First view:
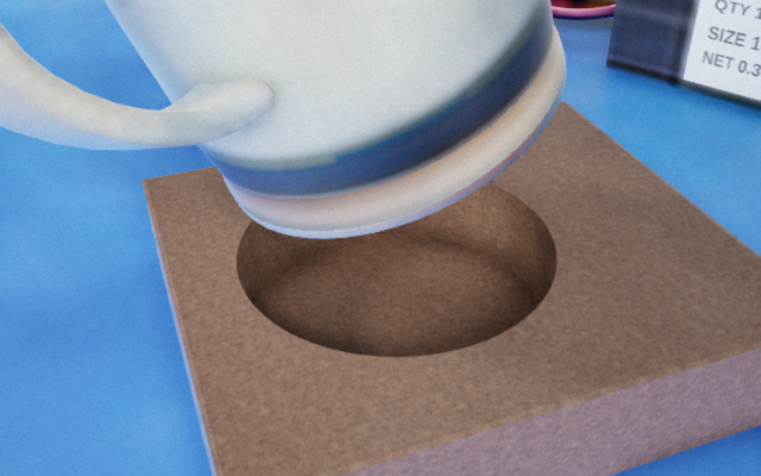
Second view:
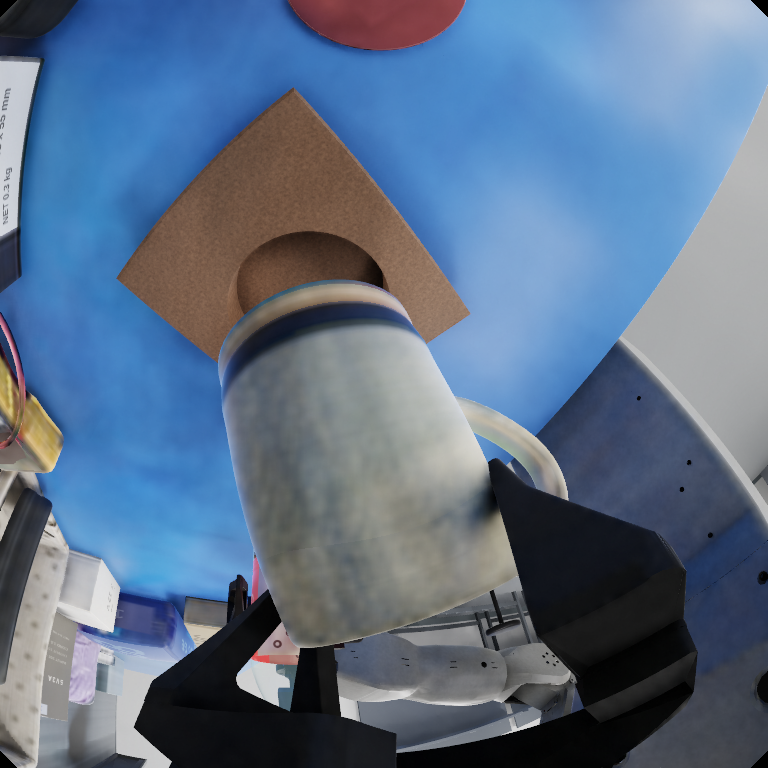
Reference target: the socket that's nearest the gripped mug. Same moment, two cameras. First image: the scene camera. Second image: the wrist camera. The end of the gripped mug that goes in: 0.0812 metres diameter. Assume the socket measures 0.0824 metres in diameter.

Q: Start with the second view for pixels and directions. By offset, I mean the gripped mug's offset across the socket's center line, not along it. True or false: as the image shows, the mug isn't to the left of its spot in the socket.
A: True
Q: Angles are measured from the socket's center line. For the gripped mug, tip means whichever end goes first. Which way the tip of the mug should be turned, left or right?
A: It should be turned to the right.
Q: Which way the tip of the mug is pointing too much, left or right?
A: It points too much to the left.
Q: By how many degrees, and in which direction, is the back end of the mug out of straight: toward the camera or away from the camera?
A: 16.4°, away from the camera
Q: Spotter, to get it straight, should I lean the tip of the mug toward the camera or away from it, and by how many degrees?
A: Away from the camera, 16.4°
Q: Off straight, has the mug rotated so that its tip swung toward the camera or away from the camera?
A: Toward the camera
